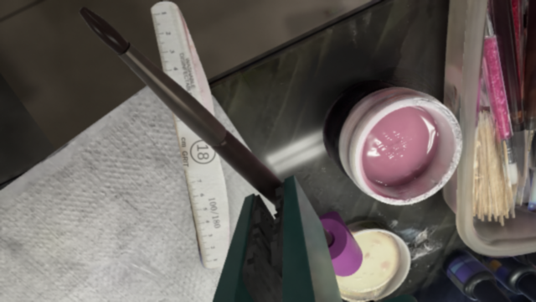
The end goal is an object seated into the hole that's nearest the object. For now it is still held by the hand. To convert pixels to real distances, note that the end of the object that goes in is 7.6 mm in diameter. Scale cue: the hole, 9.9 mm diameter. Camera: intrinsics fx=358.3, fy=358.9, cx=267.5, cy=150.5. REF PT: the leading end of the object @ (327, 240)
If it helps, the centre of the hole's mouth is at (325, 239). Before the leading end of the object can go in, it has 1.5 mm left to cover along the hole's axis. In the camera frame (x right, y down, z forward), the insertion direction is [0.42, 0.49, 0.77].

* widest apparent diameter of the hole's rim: 19 px
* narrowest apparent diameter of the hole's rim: 18 px
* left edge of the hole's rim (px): (316, 240)
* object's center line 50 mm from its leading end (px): (291, 206)
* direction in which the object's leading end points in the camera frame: [0.43, 0.48, 0.77]
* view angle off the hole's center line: 23.9°
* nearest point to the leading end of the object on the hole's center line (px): (324, 238)
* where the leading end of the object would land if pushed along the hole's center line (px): (328, 241)
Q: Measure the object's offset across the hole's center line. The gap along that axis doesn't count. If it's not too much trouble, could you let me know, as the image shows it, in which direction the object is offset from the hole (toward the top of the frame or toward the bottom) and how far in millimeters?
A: Toward the bottom of the frame, 1.4 mm
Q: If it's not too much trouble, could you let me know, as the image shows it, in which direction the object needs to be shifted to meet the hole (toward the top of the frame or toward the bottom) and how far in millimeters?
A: Toward the top of the frame, 1.4 mm
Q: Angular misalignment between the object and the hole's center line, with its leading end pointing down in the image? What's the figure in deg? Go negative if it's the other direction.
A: -0.5
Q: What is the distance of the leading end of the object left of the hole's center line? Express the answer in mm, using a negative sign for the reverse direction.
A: -1.3
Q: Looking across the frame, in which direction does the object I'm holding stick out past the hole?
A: To the right.
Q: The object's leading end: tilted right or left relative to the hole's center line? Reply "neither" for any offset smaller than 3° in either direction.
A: neither
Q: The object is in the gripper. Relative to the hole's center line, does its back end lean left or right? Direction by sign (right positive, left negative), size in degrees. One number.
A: -0.4
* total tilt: 0.6°
